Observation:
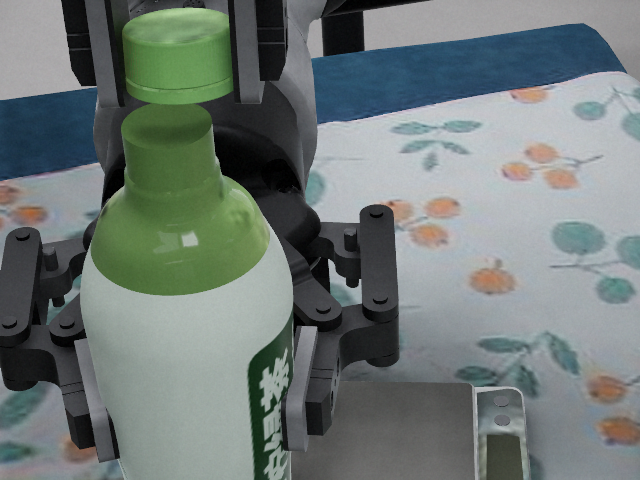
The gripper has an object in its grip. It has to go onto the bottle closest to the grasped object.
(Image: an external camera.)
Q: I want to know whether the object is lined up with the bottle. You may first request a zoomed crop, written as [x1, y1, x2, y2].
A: [30, 0, 310, 280]
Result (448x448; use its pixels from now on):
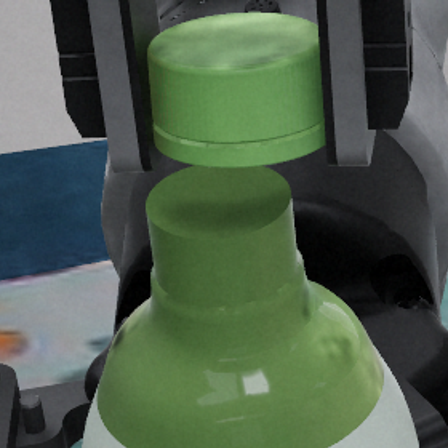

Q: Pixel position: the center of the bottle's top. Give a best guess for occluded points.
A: (218,198)

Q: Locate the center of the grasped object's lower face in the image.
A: (245,135)

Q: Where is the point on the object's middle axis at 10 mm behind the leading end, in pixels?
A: (240,78)

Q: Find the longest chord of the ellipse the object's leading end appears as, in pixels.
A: 183

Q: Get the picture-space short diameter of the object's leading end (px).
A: 64

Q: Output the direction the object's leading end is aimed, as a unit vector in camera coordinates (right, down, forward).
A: [0.04, 0.89, 0.44]

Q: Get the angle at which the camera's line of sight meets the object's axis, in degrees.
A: 70

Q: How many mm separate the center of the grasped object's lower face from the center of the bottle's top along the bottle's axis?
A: 16 mm

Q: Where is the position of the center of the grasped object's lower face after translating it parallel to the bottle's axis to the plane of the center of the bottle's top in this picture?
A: (255,216)

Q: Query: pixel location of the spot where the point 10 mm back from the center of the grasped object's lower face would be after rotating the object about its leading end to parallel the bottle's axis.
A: (239,82)

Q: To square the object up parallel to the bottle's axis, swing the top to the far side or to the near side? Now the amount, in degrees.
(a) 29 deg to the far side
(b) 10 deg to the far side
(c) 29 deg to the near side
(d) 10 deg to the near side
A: d

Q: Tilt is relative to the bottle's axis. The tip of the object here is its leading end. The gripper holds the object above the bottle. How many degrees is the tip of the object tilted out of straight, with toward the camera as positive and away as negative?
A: +10°

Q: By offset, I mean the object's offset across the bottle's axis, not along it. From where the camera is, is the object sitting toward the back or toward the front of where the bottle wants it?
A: front

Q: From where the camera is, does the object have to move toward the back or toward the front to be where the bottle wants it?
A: back
